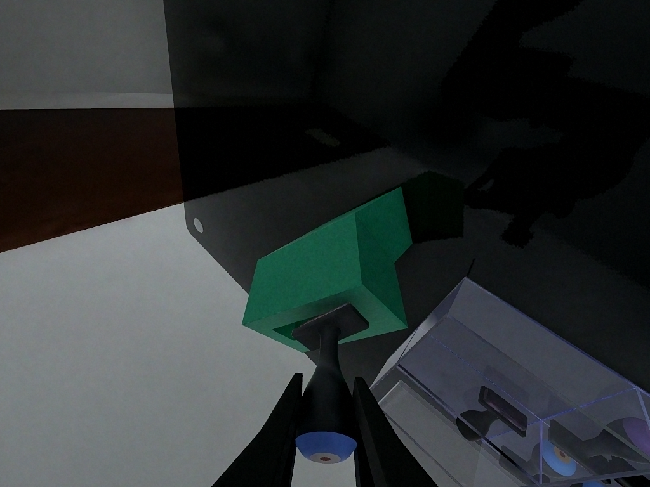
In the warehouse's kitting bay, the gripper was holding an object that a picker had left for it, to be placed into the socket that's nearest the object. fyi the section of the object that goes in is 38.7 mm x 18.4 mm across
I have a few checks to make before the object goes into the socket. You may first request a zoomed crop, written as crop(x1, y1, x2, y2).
crop(190, 137, 540, 487)
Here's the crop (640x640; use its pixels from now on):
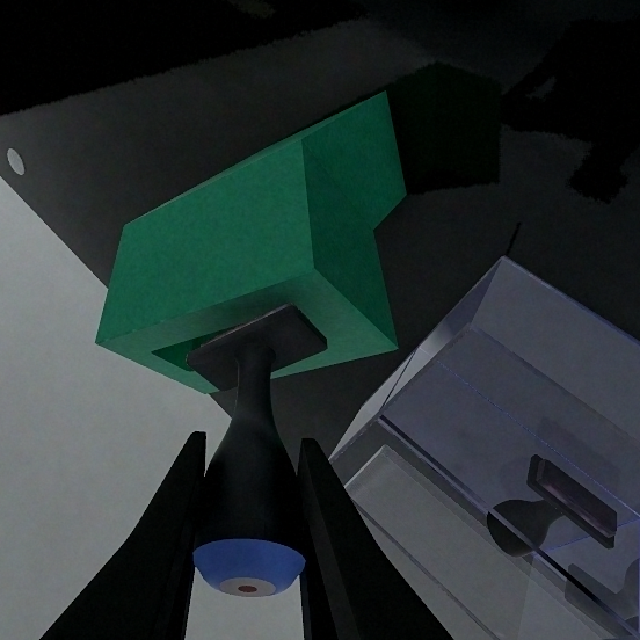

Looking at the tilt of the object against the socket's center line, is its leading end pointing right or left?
Right

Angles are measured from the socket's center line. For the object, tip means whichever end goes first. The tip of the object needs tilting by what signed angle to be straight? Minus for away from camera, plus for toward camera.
+14.0°

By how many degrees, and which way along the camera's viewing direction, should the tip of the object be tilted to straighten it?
14.0° toward the camera

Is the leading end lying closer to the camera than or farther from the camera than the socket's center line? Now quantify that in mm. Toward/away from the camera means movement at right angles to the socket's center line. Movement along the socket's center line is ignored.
27.0 mm closer

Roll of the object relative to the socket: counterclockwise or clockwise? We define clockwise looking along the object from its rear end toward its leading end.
Counterclockwise

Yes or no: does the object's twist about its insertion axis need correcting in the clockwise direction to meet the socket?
Yes

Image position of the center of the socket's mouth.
[215, 349]

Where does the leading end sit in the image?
[255, 332]

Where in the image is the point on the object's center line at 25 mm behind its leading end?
[253, 411]

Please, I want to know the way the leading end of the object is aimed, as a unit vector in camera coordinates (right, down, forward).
[0.04, -0.56, 0.83]

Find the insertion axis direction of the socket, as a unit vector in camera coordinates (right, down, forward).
[0.02, -0.74, 0.67]

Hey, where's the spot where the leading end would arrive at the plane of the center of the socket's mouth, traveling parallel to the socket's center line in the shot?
[255, 315]

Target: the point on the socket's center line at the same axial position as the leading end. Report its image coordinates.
[214, 365]

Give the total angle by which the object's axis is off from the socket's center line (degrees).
14.1
